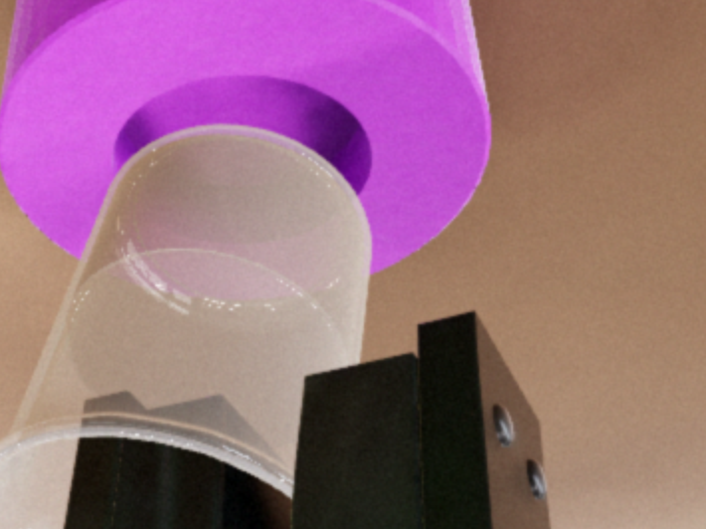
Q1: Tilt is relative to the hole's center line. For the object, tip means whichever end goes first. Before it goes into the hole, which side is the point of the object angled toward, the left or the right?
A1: It's angled toward the right.
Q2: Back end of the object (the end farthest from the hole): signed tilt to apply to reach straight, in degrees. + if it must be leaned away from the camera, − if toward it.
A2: 13°
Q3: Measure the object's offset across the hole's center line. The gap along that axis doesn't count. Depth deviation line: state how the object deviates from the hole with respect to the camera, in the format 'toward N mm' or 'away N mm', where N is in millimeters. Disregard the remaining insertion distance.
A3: toward 2 mm
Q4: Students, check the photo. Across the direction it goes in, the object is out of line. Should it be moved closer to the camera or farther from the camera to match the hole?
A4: Farther
